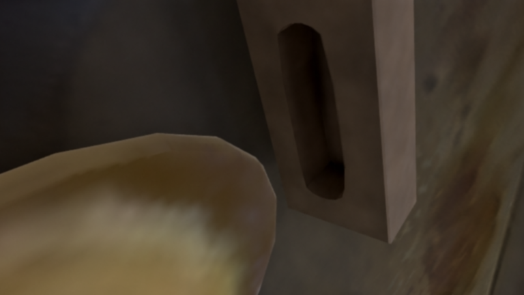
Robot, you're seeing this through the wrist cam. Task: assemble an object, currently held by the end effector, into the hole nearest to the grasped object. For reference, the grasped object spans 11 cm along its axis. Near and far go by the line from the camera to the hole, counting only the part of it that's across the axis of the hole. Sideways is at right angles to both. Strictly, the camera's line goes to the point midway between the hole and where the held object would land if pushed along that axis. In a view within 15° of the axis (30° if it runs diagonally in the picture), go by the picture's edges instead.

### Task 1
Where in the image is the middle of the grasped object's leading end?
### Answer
(262, 175)
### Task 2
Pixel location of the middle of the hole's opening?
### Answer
(313, 123)
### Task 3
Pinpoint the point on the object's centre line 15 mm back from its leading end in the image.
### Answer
(203, 234)
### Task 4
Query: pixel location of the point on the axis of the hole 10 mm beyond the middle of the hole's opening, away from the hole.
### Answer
(287, 148)
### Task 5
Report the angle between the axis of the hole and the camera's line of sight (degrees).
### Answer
46
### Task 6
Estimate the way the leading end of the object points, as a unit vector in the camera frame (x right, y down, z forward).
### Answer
[0.66, -0.62, 0.43]
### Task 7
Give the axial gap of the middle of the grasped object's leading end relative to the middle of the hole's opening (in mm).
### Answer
20
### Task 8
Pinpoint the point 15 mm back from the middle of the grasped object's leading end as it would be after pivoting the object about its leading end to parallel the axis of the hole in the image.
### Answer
(205, 230)
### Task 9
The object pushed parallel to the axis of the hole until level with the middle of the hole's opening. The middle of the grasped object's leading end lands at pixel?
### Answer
(319, 120)
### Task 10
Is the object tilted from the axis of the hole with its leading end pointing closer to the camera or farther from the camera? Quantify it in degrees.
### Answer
11 degrees closer
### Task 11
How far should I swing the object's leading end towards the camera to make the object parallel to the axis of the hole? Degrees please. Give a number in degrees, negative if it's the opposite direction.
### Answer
-11
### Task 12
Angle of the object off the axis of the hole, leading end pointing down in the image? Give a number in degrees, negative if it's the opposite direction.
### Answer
-1
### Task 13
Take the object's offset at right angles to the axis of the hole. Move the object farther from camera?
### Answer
Yes
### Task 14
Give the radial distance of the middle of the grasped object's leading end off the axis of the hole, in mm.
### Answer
2
